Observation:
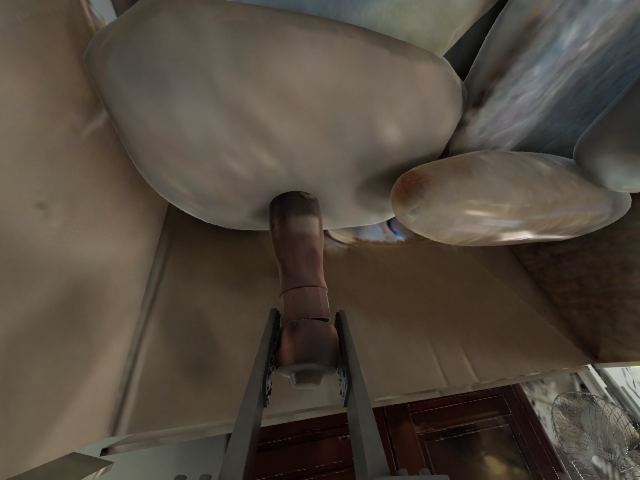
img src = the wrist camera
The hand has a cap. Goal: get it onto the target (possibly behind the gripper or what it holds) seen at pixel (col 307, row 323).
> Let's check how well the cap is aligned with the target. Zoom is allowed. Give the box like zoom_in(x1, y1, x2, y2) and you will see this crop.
zoom_in(250, 290, 370, 410)
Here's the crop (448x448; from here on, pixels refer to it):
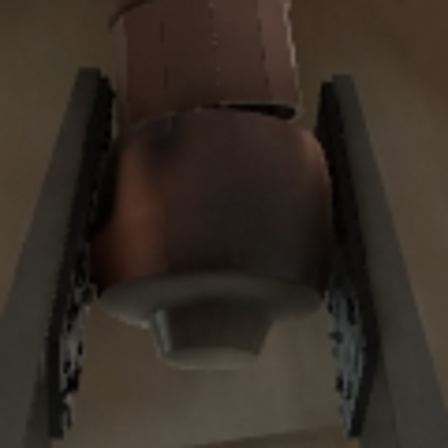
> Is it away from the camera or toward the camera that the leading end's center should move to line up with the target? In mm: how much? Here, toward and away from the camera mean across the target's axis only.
Unclear from this view: somewhere between 0.0 mm and 14.0 mm away. I'd look again from closer, or from another side.
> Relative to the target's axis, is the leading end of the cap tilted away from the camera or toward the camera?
away
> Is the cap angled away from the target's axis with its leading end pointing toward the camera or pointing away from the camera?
away
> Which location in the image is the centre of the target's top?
(213, 126)
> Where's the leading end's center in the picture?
(215, 157)
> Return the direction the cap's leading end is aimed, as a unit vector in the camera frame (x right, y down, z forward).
[-0.01, -0.70, 0.71]
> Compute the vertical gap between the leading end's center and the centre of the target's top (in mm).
5.9 mm
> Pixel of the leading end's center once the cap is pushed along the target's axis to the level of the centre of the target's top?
(212, 123)
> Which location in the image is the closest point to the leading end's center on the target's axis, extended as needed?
(217, 159)
